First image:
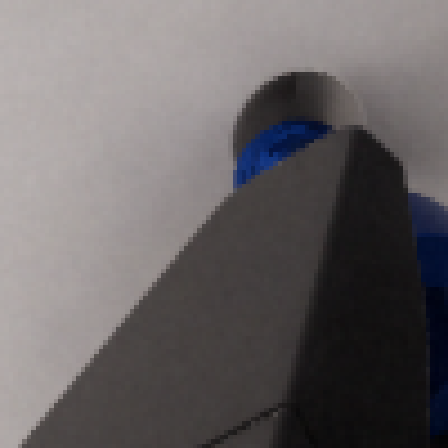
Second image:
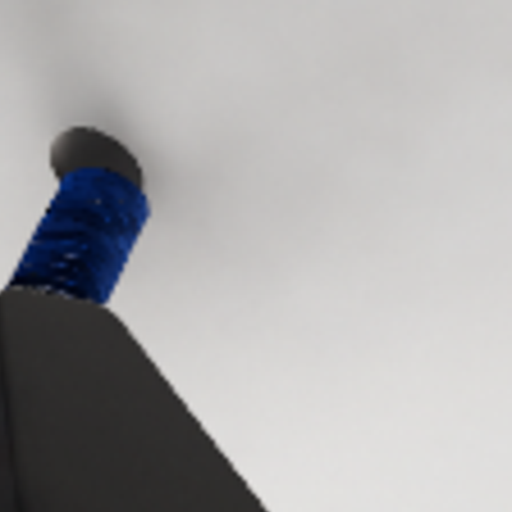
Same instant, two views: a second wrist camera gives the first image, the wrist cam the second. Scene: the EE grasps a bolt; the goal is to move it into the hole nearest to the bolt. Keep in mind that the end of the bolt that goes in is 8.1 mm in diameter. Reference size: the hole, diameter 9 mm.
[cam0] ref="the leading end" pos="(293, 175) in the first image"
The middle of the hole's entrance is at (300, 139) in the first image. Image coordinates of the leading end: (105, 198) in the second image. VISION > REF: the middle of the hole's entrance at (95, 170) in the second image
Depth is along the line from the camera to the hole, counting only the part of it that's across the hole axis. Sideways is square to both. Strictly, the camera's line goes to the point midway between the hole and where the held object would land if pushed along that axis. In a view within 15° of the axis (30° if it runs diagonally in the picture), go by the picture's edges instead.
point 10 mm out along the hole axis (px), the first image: (352, 178)
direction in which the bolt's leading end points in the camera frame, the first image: [-0.25, -0.24, 0.94]
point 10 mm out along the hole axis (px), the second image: (44, 240)
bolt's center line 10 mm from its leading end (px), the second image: (64, 280)
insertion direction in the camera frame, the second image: [0.38, -0.53, 0.76]
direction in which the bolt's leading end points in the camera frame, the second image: [0.31, -0.60, 0.74]
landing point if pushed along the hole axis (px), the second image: (115, 183)
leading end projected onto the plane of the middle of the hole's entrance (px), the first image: (282, 166)

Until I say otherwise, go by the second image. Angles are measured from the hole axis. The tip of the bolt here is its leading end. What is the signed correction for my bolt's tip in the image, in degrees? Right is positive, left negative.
6°

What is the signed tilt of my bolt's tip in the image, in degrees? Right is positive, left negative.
-6°

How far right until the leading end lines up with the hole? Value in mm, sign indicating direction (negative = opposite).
-2.2

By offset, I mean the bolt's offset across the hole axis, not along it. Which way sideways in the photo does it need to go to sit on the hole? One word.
left

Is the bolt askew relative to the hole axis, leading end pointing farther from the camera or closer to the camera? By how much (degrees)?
2° closer

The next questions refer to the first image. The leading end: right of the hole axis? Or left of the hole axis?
left
